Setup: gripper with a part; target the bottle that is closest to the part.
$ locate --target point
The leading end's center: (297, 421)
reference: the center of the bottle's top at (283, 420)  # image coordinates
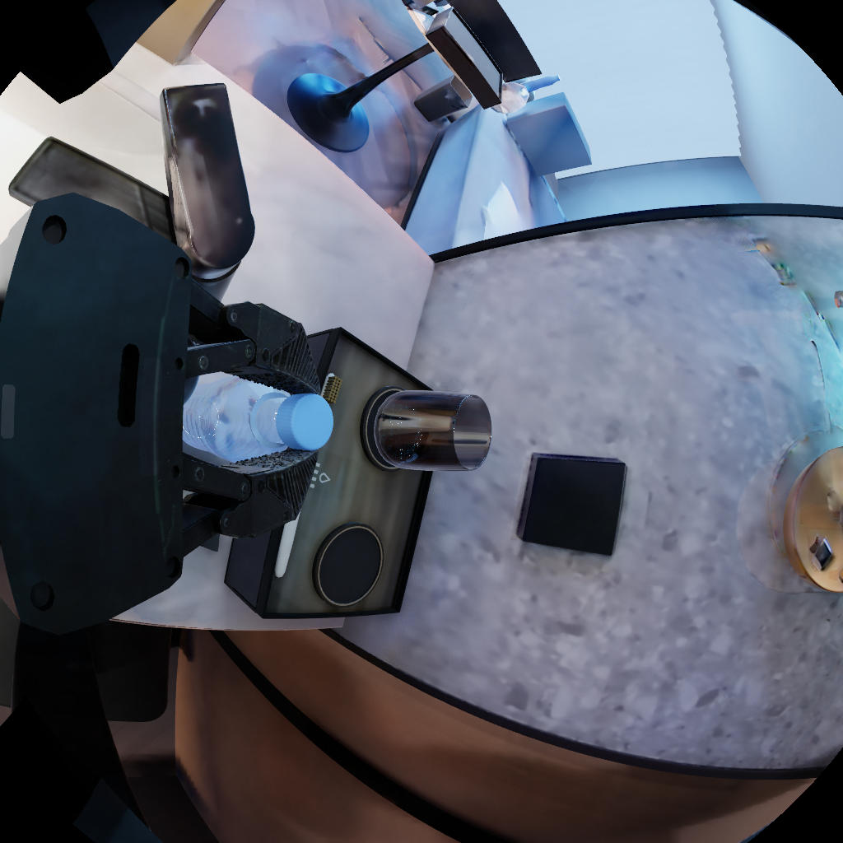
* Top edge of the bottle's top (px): (285, 397)
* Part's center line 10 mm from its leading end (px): (309, 421)
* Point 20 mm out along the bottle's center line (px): (303, 421)
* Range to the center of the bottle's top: 20.6 cm
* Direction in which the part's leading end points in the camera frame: [-0.84, -0.01, 0.54]
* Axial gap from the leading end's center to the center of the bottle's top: 4 mm
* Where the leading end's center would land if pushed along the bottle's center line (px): (294, 421)
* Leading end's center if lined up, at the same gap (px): (287, 420)

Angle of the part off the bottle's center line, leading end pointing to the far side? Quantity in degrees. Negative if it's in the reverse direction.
-6

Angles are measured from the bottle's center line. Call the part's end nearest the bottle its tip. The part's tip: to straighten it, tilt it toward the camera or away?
Away, by 6°.

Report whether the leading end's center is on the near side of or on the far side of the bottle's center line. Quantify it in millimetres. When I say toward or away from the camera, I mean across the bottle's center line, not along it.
Far side, 7 mm

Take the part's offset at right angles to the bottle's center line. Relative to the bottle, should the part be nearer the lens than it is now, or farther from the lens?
Nearer
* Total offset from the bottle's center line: 7 mm
